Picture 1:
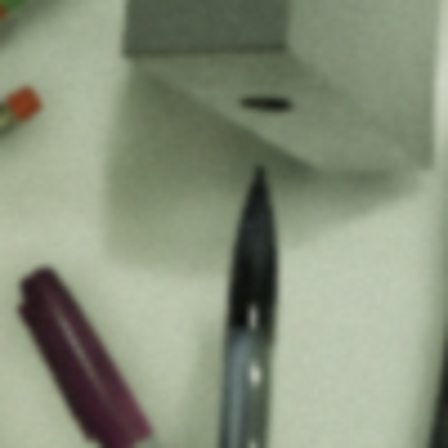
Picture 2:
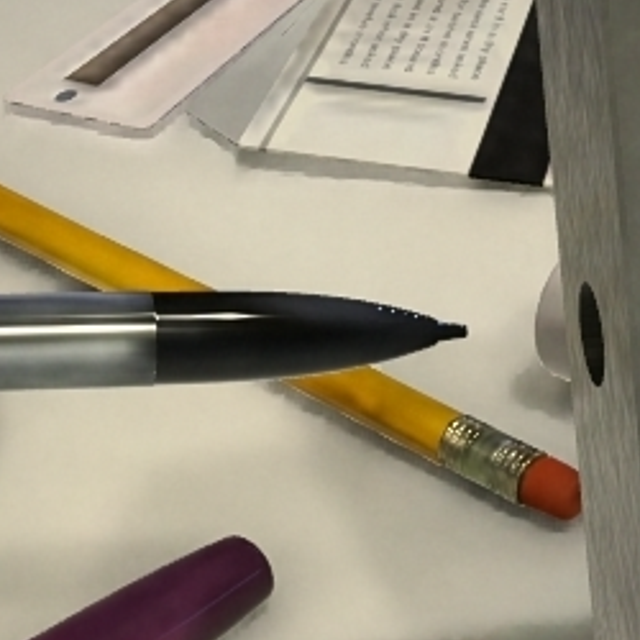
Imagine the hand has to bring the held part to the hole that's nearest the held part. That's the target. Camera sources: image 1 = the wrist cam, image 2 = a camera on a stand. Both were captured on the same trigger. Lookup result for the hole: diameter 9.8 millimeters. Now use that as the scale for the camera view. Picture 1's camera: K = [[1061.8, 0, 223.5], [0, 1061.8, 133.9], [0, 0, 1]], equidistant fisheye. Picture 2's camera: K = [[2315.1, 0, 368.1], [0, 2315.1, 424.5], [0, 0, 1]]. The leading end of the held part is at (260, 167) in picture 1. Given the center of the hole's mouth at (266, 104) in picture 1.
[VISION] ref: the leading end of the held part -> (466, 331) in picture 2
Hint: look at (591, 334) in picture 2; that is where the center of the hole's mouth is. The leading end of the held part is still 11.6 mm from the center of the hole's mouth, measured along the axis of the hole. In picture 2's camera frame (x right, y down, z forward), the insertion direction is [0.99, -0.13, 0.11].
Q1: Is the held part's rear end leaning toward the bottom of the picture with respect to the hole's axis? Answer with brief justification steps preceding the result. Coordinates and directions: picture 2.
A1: Leading end at (466, 331)
30 mm back along its center line: (134, 339)
If it were straight, that would be at (136, 374)
The difference has a component of 34.8 px toward the top of the picture
At about 11.29 px/mm, that's 34.8 / 11.29 = 3.1 mm
Its rear end leans asin(3.1 / 30) = 6° that way, so its leading end points toward the bottom of the picture
=> No

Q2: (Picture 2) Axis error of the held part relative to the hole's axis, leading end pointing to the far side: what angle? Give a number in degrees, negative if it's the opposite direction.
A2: 5
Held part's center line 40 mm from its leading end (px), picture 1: (246, 401)
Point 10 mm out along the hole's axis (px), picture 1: (262, 160)
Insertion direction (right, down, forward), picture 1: [0.08, -0.98, 0.20]
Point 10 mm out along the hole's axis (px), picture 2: (484, 348)
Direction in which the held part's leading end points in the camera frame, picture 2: [0.98, -0.03, 0.19]
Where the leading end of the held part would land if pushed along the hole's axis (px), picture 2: (590, 314)
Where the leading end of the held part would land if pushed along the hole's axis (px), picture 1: (265, 101)

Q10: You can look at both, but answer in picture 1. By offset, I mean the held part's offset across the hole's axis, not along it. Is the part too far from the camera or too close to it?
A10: Too close to the camera, by 1.9 mm.

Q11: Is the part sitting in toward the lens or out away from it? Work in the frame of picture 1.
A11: in
